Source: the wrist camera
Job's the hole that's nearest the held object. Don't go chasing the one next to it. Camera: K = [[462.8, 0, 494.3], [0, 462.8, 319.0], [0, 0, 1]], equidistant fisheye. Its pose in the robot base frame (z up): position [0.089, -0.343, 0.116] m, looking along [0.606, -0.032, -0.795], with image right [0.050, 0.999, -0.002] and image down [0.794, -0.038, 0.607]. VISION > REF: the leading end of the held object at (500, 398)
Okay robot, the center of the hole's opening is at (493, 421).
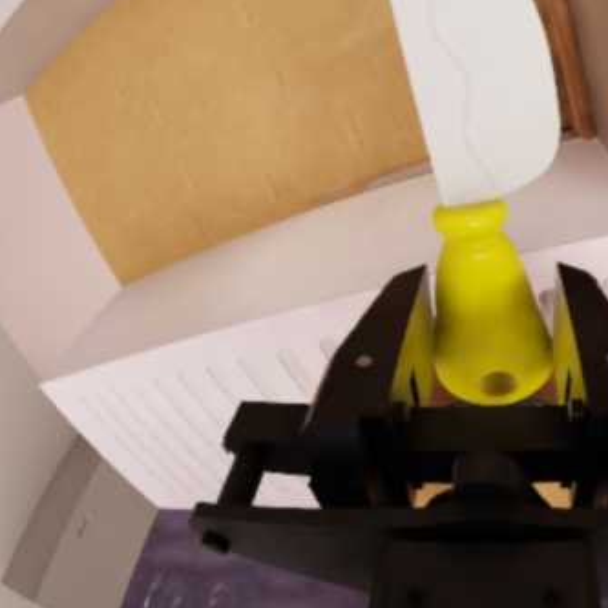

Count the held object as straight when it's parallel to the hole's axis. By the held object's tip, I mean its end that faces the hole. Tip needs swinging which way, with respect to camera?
Away from the camera.
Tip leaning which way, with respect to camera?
Toward the camera.
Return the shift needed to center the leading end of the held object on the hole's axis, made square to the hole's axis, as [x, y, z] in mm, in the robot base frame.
[0.0, -2.2, 6.5]
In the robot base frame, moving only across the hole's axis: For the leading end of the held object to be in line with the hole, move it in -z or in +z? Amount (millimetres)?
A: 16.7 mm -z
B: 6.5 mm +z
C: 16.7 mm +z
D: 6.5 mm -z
B
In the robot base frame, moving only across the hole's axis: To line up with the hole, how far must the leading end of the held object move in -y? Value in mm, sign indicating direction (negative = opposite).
2.2
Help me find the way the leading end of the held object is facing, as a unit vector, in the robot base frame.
[1.00, 0.06, 0.03]
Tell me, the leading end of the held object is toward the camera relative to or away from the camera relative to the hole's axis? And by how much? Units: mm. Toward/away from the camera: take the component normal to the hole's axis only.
6.4 mm away
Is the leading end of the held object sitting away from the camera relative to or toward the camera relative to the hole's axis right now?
away
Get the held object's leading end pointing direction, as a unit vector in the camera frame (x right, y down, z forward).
[0.11, 0.81, 0.58]
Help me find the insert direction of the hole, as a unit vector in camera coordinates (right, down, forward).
[0.05, 0.79, 0.61]
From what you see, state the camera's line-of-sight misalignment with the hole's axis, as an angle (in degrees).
40.1
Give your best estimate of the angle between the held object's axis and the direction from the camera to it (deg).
45.1
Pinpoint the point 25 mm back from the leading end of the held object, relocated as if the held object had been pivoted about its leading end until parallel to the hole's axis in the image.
(496, 331)
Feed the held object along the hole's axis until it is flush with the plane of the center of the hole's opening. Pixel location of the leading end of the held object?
(500, 404)
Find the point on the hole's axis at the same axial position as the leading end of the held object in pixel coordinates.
(492, 415)
